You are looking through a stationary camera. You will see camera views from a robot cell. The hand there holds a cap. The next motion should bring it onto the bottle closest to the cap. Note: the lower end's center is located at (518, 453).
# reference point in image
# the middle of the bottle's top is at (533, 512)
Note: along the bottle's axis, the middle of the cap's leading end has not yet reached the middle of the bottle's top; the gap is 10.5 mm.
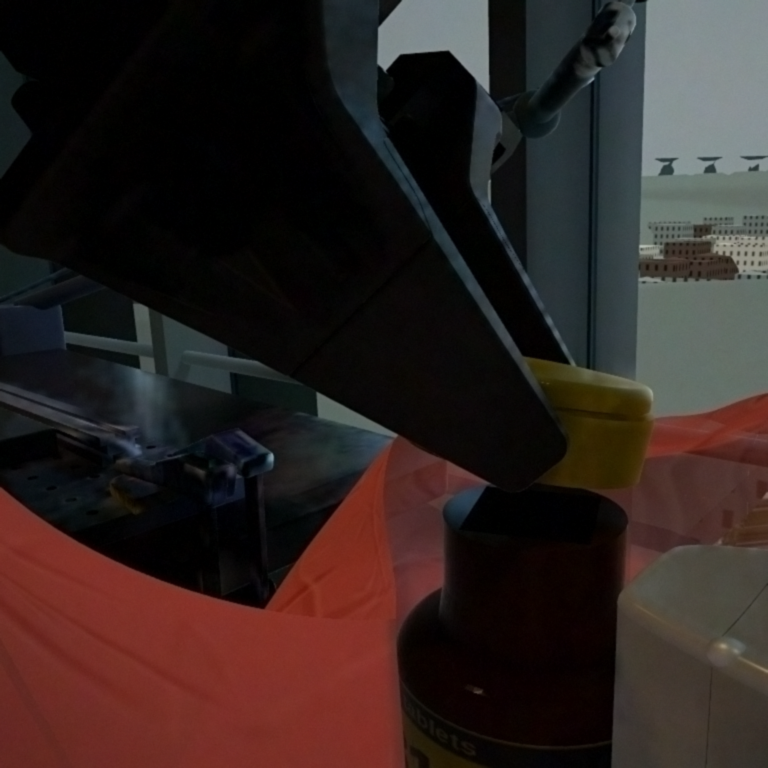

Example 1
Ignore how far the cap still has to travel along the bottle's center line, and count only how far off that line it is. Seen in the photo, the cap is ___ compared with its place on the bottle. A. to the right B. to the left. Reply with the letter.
B

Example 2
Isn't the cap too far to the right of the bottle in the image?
No

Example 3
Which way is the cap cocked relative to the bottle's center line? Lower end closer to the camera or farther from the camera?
Closer

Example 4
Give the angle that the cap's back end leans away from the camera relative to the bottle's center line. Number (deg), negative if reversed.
+7

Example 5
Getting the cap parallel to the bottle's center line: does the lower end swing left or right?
Right

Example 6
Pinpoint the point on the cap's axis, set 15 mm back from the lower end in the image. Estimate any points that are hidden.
(534, 366)

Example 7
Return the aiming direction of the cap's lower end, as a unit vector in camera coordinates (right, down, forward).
[-0.16, 0.98, 0.13]

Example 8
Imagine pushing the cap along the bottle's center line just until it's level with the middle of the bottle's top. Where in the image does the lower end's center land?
(518, 511)

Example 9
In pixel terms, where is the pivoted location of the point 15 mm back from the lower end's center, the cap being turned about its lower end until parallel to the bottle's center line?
(519, 366)

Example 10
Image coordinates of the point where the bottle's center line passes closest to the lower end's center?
(533, 453)

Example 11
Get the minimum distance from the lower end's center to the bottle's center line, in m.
0.003 m
